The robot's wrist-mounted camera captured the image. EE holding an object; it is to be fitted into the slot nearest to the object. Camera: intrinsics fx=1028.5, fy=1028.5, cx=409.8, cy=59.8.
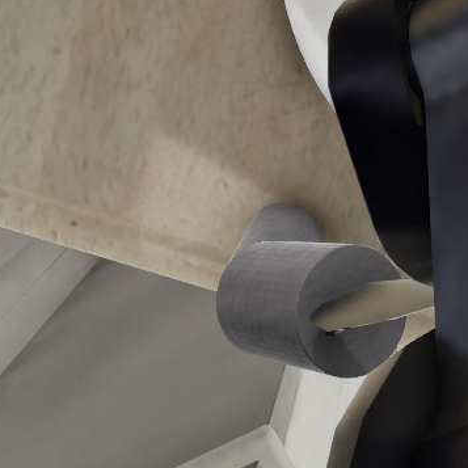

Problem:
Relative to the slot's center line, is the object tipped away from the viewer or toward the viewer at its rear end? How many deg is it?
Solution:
away, 1 degree
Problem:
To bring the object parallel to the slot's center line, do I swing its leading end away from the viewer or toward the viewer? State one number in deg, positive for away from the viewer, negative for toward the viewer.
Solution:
+1
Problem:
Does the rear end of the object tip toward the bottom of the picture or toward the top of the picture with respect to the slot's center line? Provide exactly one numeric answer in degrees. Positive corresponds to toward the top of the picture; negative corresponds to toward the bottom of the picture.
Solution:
+9
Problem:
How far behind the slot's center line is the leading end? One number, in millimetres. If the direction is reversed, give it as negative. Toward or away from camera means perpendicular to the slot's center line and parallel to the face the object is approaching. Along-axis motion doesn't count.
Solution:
-12.2
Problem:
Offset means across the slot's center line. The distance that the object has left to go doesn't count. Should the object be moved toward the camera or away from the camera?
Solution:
away from the camera
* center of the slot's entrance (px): [354, 310]
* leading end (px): [318, 311]
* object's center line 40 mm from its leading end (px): [415, 297]
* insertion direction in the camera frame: [-0.56, 0.12, 0.82]
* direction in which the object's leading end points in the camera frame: [-0.60, 0.26, 0.76]
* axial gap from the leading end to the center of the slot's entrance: 3.4 mm
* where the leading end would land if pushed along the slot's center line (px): [312, 310]
